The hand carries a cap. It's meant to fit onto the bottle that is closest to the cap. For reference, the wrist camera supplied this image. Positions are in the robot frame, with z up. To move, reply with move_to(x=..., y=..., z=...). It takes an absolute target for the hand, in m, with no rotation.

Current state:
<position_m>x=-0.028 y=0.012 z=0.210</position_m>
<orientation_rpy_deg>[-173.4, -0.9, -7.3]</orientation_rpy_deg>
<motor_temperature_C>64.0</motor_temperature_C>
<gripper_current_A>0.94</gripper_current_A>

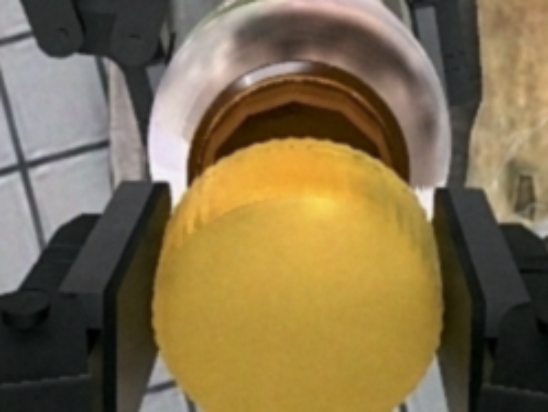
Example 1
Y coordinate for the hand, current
0.012 m
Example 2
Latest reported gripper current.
0.94 A
